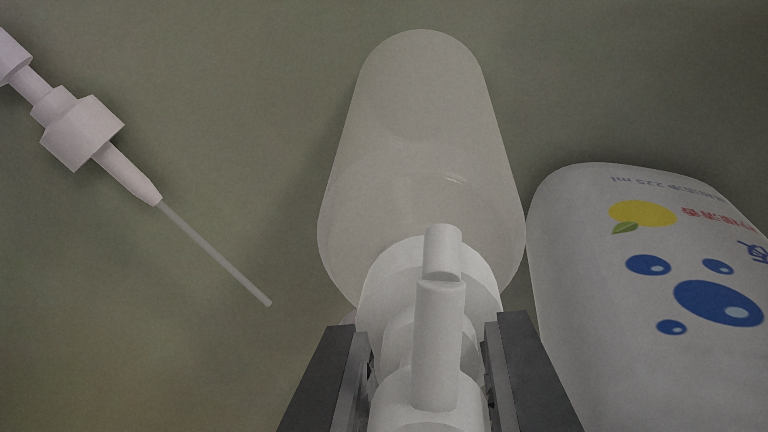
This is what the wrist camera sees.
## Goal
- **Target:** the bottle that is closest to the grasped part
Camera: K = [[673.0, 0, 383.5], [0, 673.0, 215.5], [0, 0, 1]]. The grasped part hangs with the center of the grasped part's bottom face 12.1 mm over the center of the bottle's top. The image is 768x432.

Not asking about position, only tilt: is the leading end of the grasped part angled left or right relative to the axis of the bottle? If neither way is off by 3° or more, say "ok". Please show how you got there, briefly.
Leading end at (430, 298)
30 mm back along its center line: (430, 378)
If it were straight, that would be at (432, 416)
The difference has a component of 1.8 px left
At about 6.99 px/mm, that's 1.8 / 6.99 = 0.3 mm
Its tail end leans asin(0.3 / 30) = 1° that way, so its leading end points right
So: ok

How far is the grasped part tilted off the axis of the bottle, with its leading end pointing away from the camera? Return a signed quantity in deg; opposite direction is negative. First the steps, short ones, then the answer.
Leading end at (430, 298)
30 mm back along its center line: (430, 378)
If it were straight, that would be at (432, 416)
The difference has a component of 34.8 px closer to the camera
At about 5.3 px/mm, that's 34.8 / 5.3 = 6.6 mm
Its tail end leans asin(6.6 / 30) = 13° that way, so its leading end points farther from the camera
So: 13

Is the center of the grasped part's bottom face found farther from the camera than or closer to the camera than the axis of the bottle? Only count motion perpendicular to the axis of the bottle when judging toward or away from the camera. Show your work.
Leading end at (430, 298), bottle at (420, 270)
Gap along the axis ≈ 12.1 mm
Pushed straight on, it lands at (429, 263)
Its miss has a component of 7.1 px closer to the camera
Scale that way ≈ 4.22 px/mm
Offset = 7.1 / 4.22 = 1.7 mm
So: closer
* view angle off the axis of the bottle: 32°
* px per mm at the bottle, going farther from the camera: 4.2
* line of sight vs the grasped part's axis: 22°
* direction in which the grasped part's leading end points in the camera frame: [0.06, -0.26, 0.96]
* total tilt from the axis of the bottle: 13°
